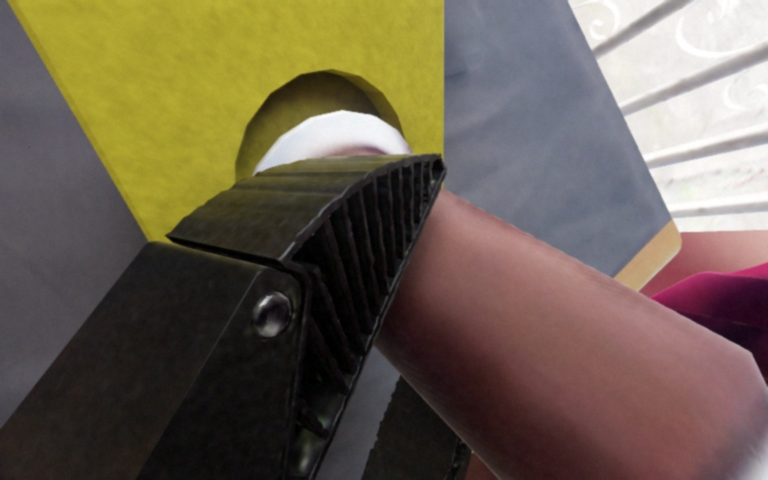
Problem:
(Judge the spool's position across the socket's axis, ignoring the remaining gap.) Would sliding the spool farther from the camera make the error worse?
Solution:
Yes

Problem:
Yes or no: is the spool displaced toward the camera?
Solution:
No

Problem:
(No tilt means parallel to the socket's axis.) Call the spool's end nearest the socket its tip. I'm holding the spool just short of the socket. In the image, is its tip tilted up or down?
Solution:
Up

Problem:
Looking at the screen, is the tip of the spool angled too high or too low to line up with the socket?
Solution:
Too high

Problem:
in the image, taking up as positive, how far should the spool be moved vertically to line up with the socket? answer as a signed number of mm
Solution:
+10.8 mm

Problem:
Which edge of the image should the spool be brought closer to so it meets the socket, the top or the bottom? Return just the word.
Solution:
top

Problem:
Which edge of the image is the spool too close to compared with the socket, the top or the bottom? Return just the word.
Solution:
bottom
